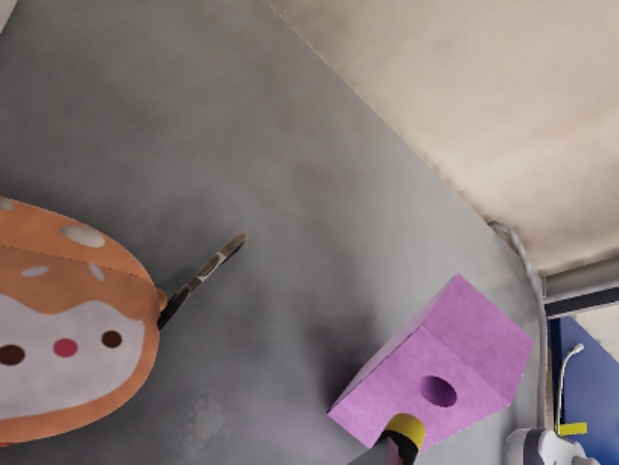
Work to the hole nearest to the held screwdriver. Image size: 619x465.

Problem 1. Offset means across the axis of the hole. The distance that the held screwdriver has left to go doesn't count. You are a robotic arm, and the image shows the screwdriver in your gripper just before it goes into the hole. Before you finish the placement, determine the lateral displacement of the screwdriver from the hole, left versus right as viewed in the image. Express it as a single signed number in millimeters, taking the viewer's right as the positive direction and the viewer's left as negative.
-2.9 mm

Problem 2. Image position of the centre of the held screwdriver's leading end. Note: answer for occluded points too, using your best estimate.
x=411, y=419

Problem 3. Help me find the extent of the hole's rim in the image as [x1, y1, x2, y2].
[417, 375, 457, 407]

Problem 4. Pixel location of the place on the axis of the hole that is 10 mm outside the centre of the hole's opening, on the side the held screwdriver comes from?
x=426, y=411

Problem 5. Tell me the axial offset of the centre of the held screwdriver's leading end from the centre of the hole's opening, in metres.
0.0142 m

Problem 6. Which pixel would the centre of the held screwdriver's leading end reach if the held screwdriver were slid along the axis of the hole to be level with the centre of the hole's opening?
x=428, y=391

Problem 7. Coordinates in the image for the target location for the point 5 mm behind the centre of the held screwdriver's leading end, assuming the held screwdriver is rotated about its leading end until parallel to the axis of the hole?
x=405, y=430
